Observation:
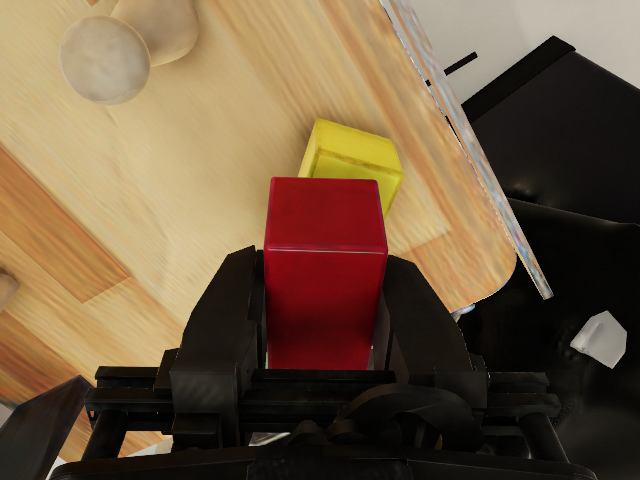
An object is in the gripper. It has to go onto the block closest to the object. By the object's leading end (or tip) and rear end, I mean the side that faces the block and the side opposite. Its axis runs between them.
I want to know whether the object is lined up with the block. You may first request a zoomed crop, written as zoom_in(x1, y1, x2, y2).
zoom_in(160, 60, 480, 380)
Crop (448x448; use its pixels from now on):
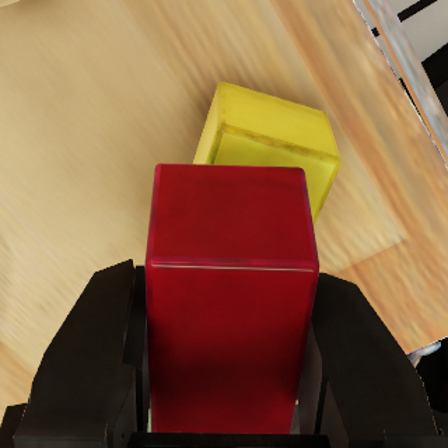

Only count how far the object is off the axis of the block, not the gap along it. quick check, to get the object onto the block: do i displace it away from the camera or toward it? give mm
away from the camera, 2.8 mm

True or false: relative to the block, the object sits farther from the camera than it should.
False

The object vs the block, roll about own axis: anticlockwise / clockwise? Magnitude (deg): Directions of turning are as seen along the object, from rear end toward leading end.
Anticlockwise, 15 degrees

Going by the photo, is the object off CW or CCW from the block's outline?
It's off 15° CCW.

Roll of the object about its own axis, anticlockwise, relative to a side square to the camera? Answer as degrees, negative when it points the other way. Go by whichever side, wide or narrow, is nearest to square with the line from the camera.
-3

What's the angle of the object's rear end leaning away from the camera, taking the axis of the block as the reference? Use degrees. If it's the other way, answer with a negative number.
9

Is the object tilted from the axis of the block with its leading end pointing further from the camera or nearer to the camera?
Nearer
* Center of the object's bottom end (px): [223, 274]
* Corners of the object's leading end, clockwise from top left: [154, 159], [305, 164], [277, 363], [159, 361]
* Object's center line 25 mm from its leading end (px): [224, 360]
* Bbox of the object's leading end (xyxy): [154, 159, 305, 363]
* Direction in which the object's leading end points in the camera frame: [-0.01, -0.66, 0.75]
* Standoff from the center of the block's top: 12.2 mm
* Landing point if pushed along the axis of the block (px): [223, 245]
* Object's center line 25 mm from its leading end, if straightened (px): [224, 346]
